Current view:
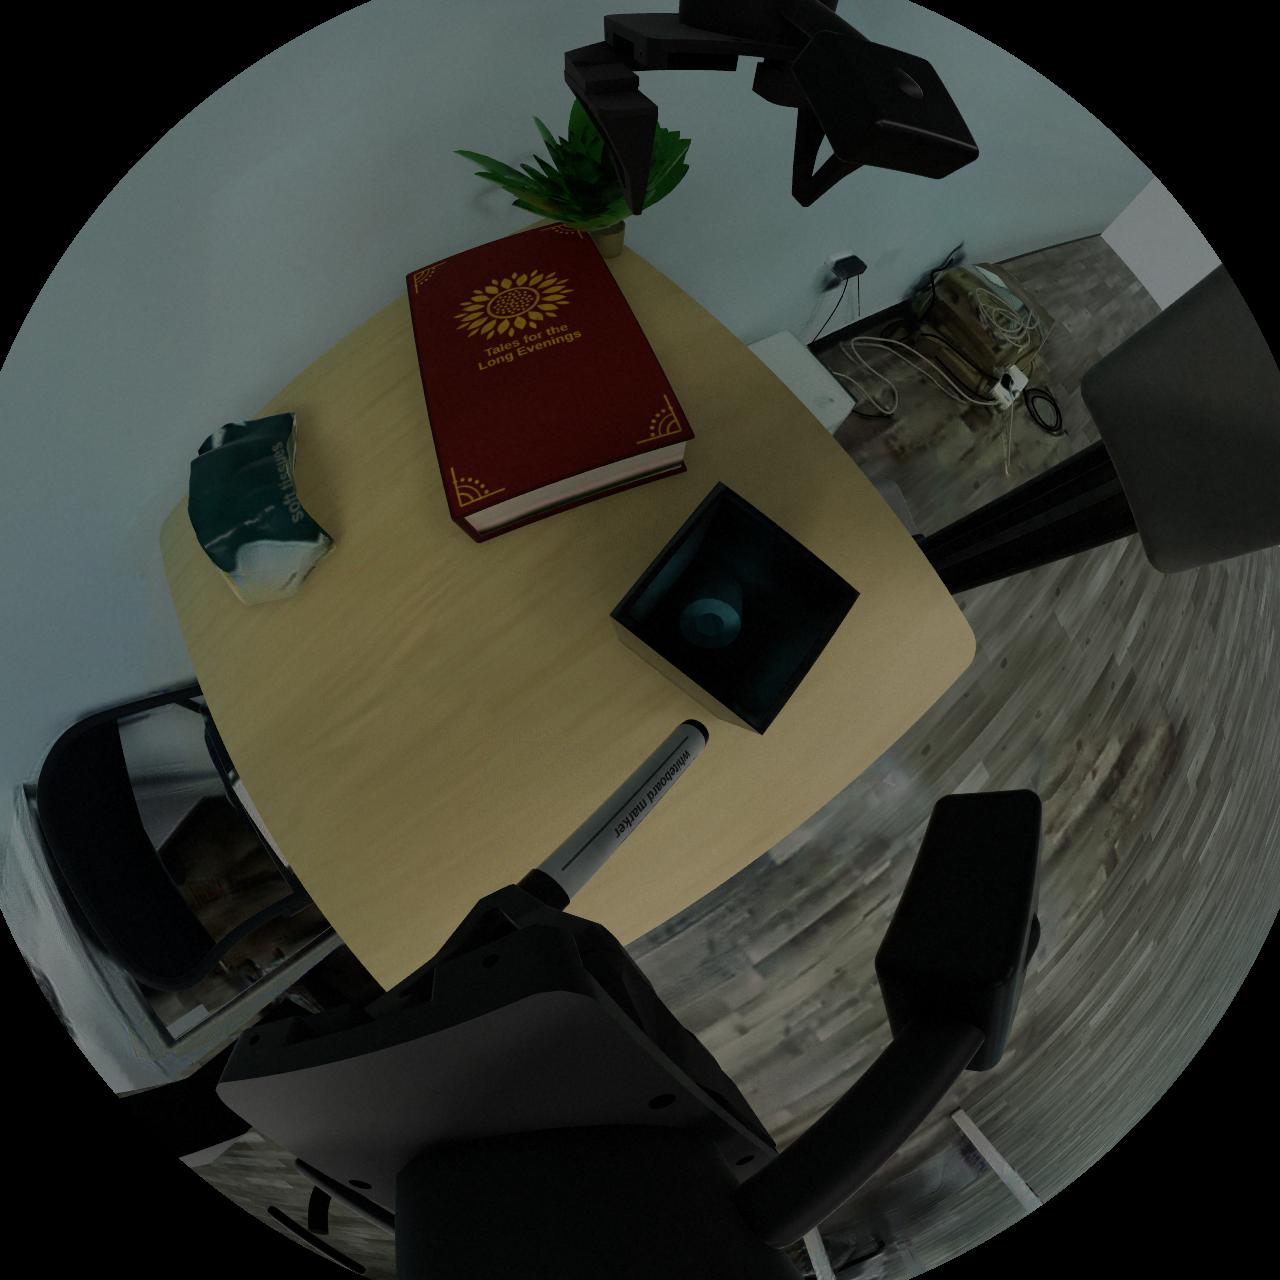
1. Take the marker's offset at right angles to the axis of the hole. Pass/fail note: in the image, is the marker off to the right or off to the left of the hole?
Off to the right
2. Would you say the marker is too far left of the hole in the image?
No
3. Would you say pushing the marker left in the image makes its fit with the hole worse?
No
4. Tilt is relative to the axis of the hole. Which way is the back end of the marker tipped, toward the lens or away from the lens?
Toward the lens
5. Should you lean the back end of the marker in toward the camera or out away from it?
away
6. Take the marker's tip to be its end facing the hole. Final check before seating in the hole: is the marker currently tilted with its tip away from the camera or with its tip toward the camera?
It is tilted with its tip 8° away from the camera.
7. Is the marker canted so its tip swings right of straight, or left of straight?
Right
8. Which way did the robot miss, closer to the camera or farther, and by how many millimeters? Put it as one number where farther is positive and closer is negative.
-2.7 mm
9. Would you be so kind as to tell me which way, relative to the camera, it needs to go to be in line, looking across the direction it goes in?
Away from the camera
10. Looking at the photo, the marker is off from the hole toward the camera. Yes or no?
Yes
